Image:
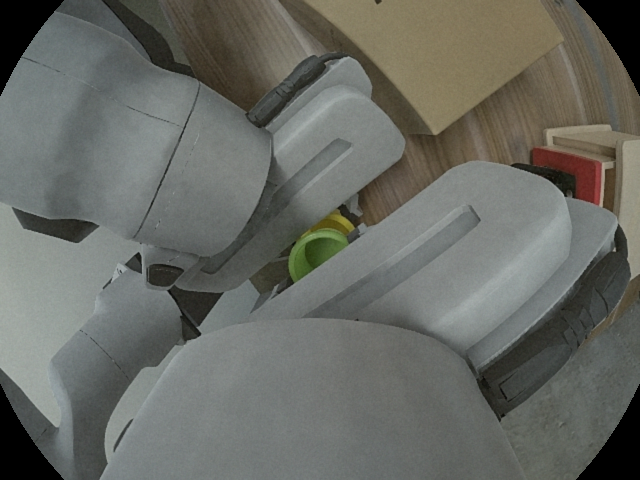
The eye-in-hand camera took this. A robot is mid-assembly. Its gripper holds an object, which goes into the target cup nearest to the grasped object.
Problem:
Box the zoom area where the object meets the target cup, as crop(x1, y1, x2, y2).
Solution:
crop(290, 210, 390, 310)
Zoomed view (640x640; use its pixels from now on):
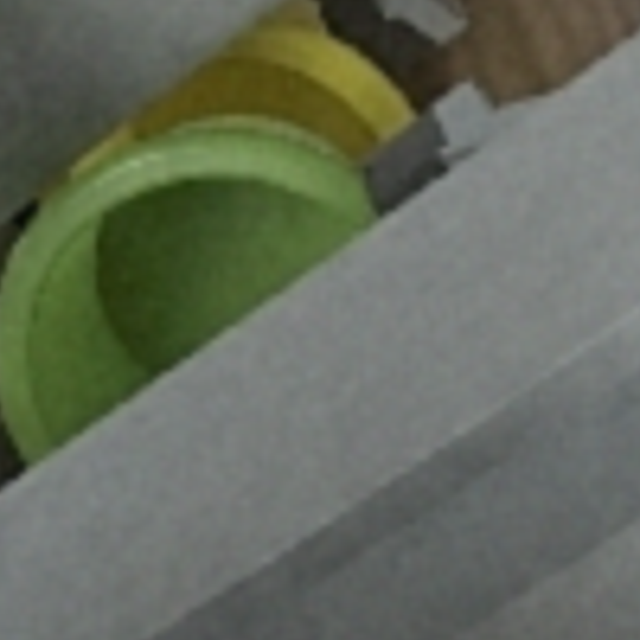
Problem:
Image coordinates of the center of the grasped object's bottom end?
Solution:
(239, 264)
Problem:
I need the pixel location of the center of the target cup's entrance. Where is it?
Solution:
(234, 214)
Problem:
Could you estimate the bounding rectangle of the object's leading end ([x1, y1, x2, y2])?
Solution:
[88, 115, 392, 406]
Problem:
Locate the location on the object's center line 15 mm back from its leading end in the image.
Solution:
(233, 301)
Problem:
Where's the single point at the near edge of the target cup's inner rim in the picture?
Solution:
(272, 62)
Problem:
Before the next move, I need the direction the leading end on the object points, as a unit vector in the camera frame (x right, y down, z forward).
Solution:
[0.08, -0.25, 0.97]
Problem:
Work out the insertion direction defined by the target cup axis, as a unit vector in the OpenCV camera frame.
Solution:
[0.14, -0.42, 0.90]
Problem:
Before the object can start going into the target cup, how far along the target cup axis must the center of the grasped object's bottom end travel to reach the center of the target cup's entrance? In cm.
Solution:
0.9 cm
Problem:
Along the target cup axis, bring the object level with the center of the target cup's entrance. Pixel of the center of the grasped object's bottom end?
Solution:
(247, 232)
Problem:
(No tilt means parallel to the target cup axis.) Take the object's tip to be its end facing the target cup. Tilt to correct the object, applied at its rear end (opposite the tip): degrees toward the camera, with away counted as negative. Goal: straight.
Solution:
-11°
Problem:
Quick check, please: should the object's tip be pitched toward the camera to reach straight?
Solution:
Yes
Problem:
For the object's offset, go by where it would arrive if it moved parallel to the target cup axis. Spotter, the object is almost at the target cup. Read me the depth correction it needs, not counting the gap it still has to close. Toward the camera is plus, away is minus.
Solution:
+2 mm
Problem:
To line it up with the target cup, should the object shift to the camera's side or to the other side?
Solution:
the camera's side
